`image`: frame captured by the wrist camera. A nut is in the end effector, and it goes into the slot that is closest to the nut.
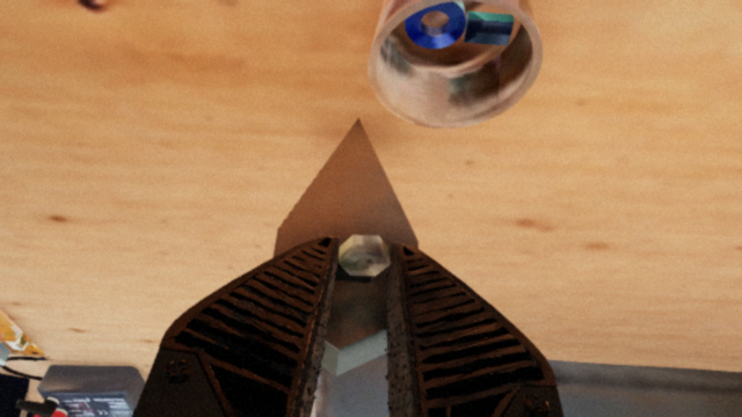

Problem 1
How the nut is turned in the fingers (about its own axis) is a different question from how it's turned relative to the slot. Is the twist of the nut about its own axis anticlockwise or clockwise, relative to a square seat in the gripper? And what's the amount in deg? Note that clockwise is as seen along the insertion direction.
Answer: Anticlockwise, 6°

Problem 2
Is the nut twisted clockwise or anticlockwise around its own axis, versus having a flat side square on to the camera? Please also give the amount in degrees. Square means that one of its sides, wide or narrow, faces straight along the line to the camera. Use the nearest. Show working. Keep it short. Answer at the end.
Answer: Across its leading end, its midline runs from (346, 267) to (378, 268)
Square to the camera, that would run from (346, 265) to (377, 270)
So it's rolled about 9° anticlockwise
Final answer: Anticlockwise, 9°

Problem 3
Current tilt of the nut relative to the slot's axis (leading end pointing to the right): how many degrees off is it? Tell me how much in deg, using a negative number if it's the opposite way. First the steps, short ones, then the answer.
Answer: Leading end at (362, 267)
10 mm back along its center line: (365, 246)
If it were straight, that would be at (365, 247)
The difference has a component of 0.3 px to the right
At about 4.03 px/mm, that's 0.3 / 4.03 = 0.1 mm
Its tail end leans asin(0.1 / 10) = 1° that way, so its leading end points to the left
Final answer: -1

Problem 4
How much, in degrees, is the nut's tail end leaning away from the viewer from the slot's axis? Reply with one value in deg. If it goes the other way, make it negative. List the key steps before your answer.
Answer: Leading end at (362, 267)
10 mm back along its center line: (365, 246)
If it were straight, that would be at (365, 247)
The difference has a component of 1.3 px away from the viewer
At about 3.41 px/mm, that's 1.3 / 3.41 = 0.4 mm
Its tail end leans asin(0.4 / 10) = 2° that way, so its leading end points toward the viewer
Final answer: 2

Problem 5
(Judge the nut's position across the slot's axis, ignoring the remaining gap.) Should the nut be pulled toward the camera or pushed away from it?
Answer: pushed

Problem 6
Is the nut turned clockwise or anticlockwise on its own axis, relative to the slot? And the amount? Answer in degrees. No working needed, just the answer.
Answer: Anticlockwise, 5°

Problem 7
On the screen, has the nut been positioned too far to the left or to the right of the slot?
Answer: It has been positioned too far to the right.

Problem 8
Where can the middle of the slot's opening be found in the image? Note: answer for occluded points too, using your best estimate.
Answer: (345, 269)

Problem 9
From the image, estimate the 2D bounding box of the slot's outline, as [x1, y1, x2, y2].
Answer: [317, 256, 373, 283]

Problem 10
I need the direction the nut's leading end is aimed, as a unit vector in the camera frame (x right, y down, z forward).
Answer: [-0.10, 0.61, 0.78]

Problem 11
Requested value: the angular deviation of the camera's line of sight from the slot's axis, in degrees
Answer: 30°

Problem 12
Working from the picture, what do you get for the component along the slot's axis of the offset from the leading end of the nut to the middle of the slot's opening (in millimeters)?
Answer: 5.6 mm

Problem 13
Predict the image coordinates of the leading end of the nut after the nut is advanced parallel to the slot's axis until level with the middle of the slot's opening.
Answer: (360, 278)

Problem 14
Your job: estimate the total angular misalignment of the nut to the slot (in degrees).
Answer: 2°
